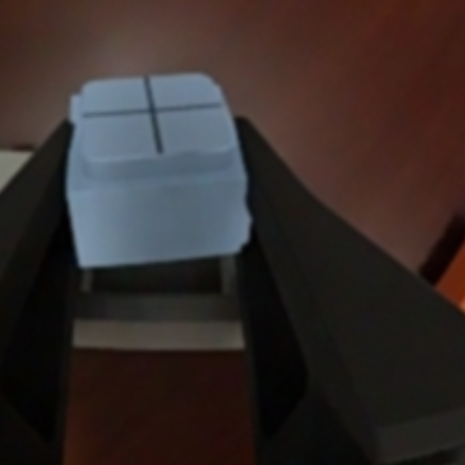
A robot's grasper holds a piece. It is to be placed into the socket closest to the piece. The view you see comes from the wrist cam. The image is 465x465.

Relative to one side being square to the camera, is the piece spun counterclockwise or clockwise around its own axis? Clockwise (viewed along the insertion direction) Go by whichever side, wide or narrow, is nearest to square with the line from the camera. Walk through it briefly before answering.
Across its leading end, its midline runs from (79, 211) to (230, 197)
Square to the camera, that would run from (79, 206) to (231, 202)
So it's rolled about 5° counterclockwise
Answer: Counterclockwise
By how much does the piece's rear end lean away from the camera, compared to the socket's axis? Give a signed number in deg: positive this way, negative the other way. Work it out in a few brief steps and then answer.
If it were straight, the piece would be seen about 32° from end-on
It's seen about 46° from end-on
Its rear end leans 46 - 32 = 14° away from the camera, so its leading end points towards the camera
Answer: +14
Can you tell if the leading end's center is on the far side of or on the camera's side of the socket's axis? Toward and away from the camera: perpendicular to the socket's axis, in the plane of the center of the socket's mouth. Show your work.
Leading end at (155, 205), socket at (156, 231)
Gap along the axis ≈ 16.7 mm
Pushed straight in, it lands at (156, 242)
Its miss has a component of 10.5 px towards the camera
Scale that way ≈ 3.66 px/mm
Offset = 10.5 / 3.66 = 2.9 mm
Answer: Camera's side
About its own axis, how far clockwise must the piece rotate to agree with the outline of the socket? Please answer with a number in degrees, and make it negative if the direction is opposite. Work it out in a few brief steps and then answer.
Across its leading end, its midline runs from (79, 211) to (230, 197)
Matched to the socket, that would run from (79, 204) to (231, 204)
So it's rolled about 8° counterclockwise
Answer: +8
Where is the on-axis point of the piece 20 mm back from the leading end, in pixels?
(152, 128)
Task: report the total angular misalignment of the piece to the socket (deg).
15 deg
